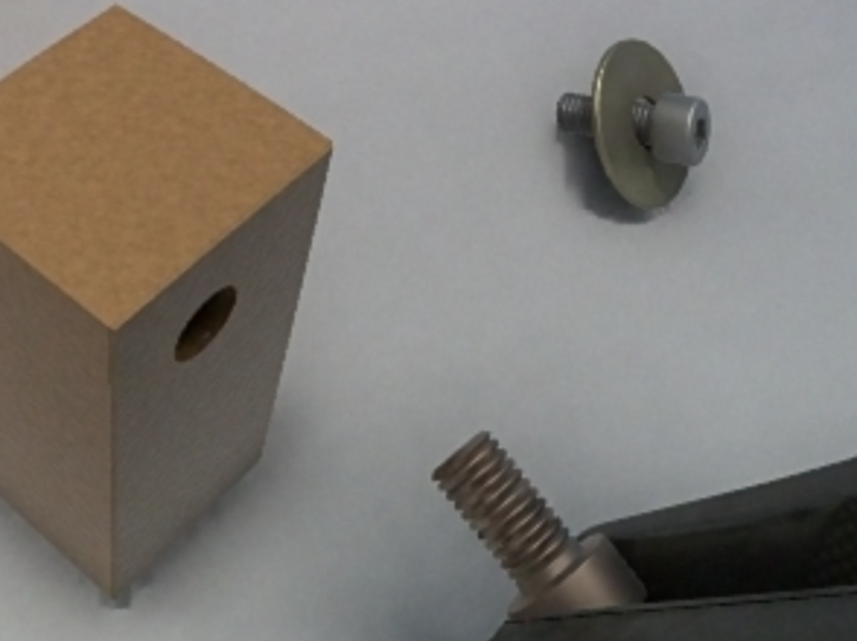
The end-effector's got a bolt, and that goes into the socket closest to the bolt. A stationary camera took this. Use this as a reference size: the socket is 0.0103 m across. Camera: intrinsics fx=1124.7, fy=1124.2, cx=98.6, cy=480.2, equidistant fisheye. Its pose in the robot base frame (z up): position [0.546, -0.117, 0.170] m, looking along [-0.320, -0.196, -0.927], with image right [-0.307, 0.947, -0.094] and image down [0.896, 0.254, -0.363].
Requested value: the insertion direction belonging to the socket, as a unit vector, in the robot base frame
[-0.44, -0.90, 0.00]
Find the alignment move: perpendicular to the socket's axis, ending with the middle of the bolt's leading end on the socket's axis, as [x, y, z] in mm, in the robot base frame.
[4.7, -2.3, -3.0]
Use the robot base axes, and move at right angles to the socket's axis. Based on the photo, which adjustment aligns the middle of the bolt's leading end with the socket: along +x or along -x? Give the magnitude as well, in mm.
4.7 mm +x
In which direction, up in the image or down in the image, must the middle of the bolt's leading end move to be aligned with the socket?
Down
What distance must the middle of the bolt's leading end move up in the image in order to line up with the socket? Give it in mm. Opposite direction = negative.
-6.0
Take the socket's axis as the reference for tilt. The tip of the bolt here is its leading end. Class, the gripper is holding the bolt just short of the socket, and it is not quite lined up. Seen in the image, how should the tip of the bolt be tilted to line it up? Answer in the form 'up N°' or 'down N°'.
down 11.5°
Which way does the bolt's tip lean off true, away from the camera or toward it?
Toward
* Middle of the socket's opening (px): (206, 324)
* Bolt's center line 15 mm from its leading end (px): (548, 564)
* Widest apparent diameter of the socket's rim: 95 px
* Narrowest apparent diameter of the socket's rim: 32 px
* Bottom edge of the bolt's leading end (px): (427, 476)
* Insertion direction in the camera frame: [-0.71, -0.63, 0.32]
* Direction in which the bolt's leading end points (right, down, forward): [-0.62, -0.77, 0.16]
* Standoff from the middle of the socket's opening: 30.0 mm
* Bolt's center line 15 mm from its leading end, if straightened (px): (570, 544)
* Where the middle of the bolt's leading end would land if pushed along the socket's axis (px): (238, 279)
